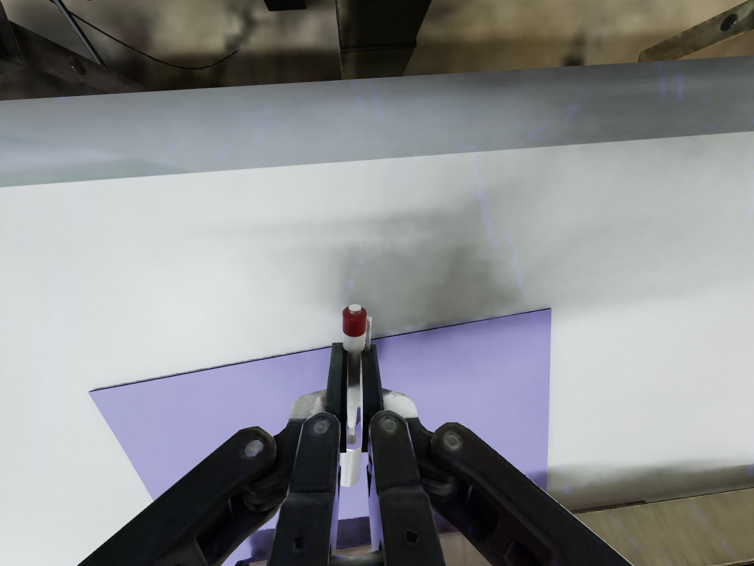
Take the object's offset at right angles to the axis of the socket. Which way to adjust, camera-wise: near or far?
Far.

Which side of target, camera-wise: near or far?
Near.

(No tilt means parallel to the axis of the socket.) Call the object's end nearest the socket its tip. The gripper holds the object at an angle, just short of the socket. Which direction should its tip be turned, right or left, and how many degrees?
Left, 3 degrees

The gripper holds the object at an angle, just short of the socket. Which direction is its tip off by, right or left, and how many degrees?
Right, 3 degrees

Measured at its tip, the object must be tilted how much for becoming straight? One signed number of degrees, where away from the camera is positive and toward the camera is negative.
-11°

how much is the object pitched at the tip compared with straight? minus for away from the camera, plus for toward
-11°

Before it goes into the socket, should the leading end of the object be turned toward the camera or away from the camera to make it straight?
toward
